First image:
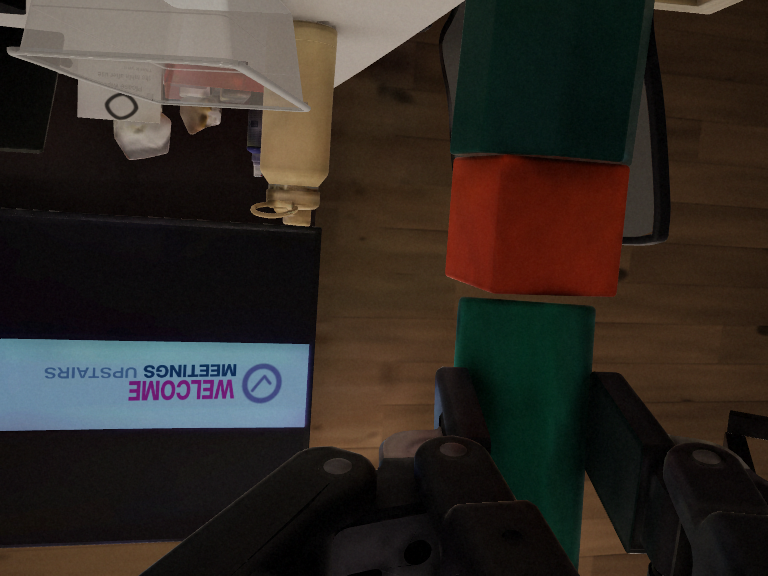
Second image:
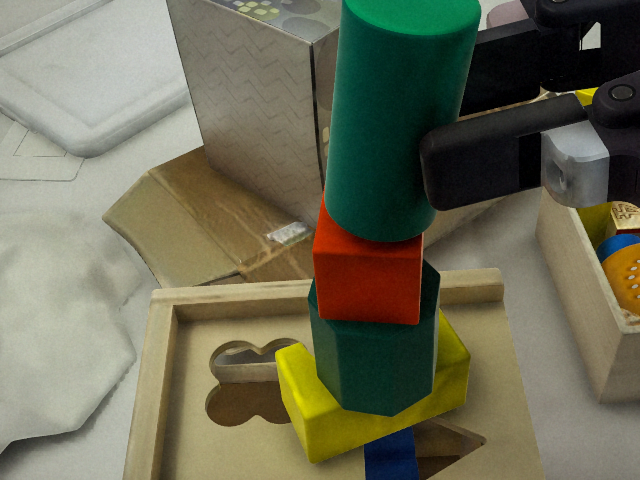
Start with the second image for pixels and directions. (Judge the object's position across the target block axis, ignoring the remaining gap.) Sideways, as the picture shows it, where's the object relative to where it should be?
Too far right
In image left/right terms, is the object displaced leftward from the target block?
No
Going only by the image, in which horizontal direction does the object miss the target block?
Rightward
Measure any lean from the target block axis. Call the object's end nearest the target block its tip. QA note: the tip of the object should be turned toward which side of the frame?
Right
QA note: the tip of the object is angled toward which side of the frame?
Left
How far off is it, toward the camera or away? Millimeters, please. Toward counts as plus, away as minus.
-0.6 mm
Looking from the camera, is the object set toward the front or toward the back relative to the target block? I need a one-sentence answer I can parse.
It is set toward the back.
